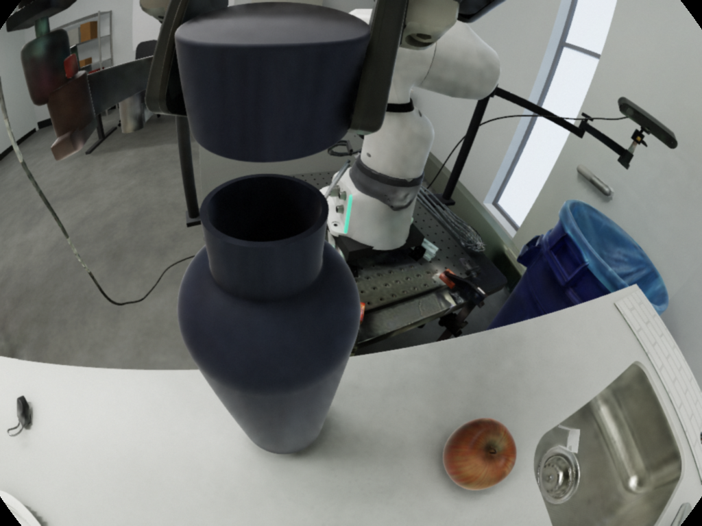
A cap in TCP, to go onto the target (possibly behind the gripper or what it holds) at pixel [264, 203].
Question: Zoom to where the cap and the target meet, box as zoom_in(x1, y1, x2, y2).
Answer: zoom_in(10, 0, 430, 420)
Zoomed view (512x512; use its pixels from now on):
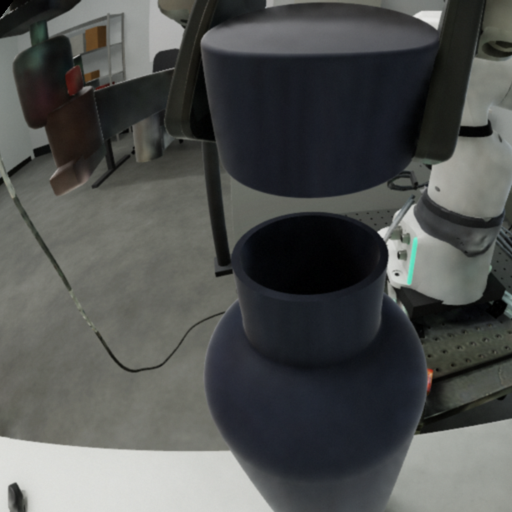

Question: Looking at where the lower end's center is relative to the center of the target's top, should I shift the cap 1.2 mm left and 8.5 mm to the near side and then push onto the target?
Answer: Not yet. Swing the cap's upper end 2.2° right and 15.7° to the far side, pivoting on its lower end. Then make that move, and guide it straight on.
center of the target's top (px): (309, 248)
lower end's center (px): (317, 136)
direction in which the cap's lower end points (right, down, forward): [-0.19, 0.48, 0.86]
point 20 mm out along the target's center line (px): (310, 166)
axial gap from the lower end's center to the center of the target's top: 23.8 mm
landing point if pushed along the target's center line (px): (314, 229)
